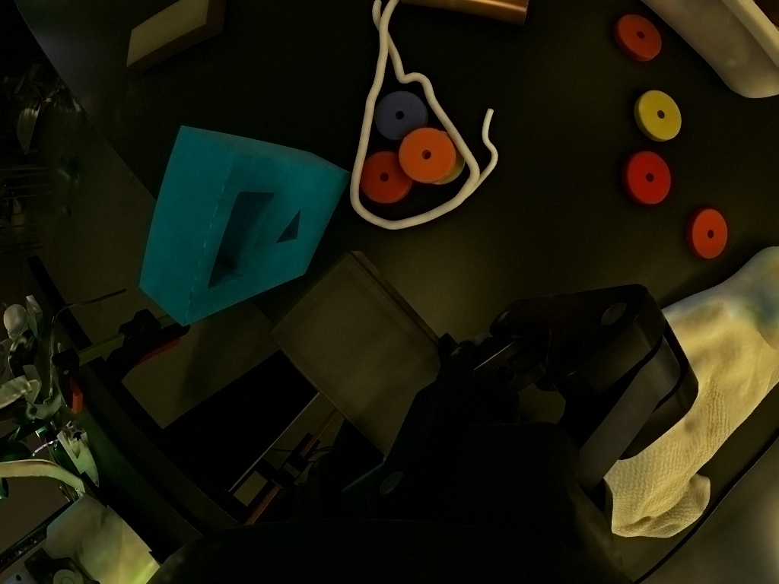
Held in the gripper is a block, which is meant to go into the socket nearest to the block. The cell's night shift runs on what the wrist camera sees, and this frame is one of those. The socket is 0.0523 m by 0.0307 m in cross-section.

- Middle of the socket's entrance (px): [240, 239]
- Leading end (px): [313, 287]
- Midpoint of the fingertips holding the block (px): [410, 390]
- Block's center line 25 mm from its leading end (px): [351, 330]
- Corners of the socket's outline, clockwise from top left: [238, 191], [275, 191], [243, 276], [206, 289]
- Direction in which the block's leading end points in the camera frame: [-0.67, -0.74, -0.02]
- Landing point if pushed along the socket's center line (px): [234, 235]

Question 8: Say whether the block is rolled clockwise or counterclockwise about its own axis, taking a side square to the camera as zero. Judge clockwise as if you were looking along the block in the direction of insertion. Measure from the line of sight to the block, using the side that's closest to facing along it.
Counterclockwise

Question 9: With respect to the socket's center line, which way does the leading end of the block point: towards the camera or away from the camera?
Towards

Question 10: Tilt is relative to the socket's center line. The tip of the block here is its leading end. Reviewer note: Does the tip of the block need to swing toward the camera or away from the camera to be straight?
The tip needs to swing 9° away from the camera.

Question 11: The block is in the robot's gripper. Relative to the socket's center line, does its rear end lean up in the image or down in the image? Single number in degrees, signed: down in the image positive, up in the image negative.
16

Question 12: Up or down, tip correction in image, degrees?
Down 16°

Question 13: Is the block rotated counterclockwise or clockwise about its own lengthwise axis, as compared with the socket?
Clockwise

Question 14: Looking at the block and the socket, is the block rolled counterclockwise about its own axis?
No

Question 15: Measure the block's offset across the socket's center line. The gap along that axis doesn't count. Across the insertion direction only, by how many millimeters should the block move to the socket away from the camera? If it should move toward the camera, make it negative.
+7.3 mm
